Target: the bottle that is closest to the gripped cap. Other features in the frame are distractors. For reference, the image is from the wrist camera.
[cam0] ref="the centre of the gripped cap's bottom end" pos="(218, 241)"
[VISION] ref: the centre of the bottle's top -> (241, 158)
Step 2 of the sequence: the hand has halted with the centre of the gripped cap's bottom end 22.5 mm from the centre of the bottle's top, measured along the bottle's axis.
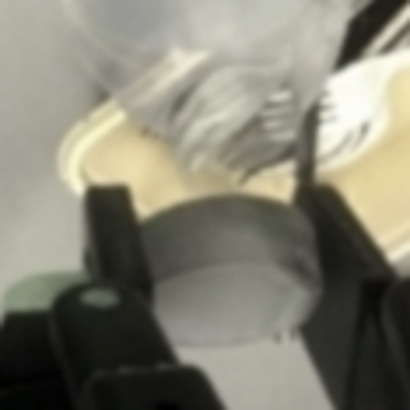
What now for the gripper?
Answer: Swing the gripped cap's tail end 11° toward the viewer, pivoting on its leading end. Shift the gripped cap 5.9 mm to the right and 6.4 mm away from the viewer. Then slide it straight on.
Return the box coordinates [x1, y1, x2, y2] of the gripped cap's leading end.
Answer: [122, 190, 312, 284]
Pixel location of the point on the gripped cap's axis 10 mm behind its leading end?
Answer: (224, 299)
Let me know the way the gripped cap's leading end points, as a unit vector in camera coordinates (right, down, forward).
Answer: [0.01, -0.80, 0.60]
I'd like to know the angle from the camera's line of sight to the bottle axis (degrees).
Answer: 46°
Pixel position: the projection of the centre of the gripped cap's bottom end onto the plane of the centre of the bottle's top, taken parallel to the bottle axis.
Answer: (202, 138)
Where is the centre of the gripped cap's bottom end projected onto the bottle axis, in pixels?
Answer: (259, 260)
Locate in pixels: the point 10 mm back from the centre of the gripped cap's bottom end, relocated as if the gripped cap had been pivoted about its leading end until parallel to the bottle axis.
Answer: (225, 292)
